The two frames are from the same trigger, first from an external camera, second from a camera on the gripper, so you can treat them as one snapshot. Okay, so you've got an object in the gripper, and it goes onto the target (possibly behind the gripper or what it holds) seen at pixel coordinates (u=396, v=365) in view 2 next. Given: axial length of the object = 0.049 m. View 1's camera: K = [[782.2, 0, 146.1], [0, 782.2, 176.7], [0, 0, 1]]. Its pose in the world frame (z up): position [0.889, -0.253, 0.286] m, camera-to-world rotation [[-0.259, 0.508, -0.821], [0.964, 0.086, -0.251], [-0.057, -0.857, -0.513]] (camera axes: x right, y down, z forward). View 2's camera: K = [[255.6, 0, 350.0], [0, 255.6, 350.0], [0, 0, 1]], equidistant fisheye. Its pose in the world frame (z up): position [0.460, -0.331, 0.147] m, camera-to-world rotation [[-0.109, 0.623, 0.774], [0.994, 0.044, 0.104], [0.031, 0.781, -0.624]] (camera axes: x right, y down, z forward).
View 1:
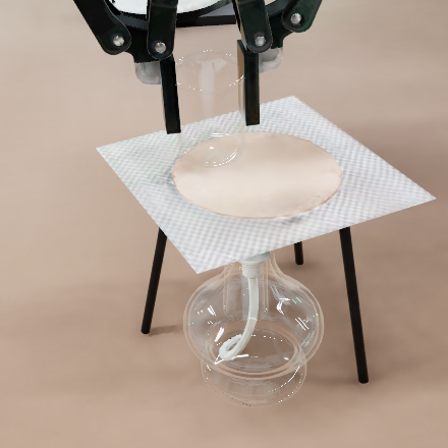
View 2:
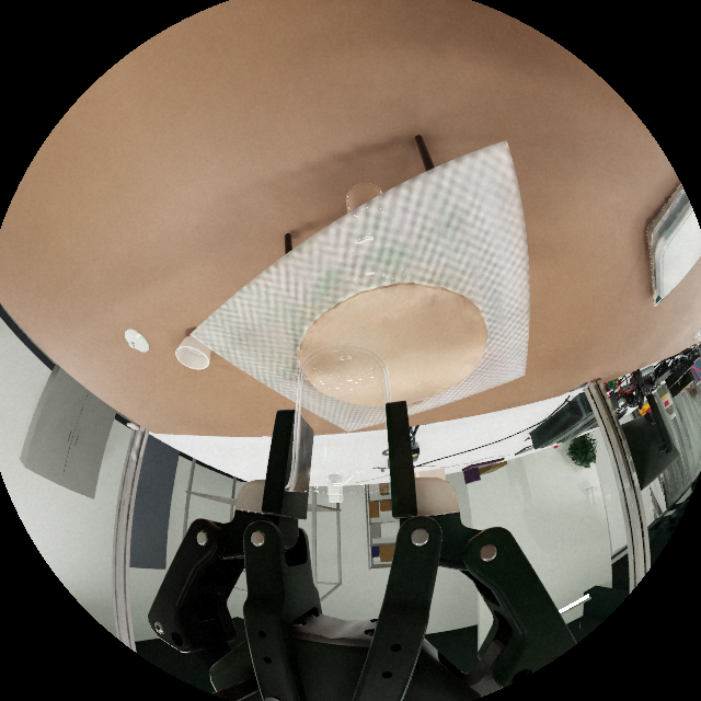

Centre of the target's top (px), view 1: [256, 169]
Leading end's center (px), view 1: [212, 152]
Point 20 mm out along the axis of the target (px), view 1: [256, 134]
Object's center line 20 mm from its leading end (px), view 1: [210, 120]
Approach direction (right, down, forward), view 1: [0.06, 0.86, 0.51]
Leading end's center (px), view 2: [343, 363]
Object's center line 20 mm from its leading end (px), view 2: [343, 411]
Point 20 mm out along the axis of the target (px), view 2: [402, 406]
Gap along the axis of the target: 4 mm
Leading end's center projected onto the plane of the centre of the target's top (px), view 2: [343, 354]
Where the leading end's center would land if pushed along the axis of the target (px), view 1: [212, 159]
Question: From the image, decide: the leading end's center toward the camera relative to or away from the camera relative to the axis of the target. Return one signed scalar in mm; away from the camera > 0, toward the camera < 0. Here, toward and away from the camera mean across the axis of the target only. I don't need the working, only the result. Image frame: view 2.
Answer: -11
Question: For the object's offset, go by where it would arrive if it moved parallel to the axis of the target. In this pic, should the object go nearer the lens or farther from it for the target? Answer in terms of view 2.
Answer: Farther
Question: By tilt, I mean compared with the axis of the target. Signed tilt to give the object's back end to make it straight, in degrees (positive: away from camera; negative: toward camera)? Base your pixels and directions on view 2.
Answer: -6.1°
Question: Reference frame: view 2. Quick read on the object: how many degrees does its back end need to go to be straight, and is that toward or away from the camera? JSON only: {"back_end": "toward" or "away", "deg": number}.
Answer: {"back_end": "toward", "deg": 6.1}
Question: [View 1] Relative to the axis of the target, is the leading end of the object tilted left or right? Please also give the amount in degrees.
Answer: 1.5° right
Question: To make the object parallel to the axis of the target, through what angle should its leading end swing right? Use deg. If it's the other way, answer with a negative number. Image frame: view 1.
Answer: -1.5
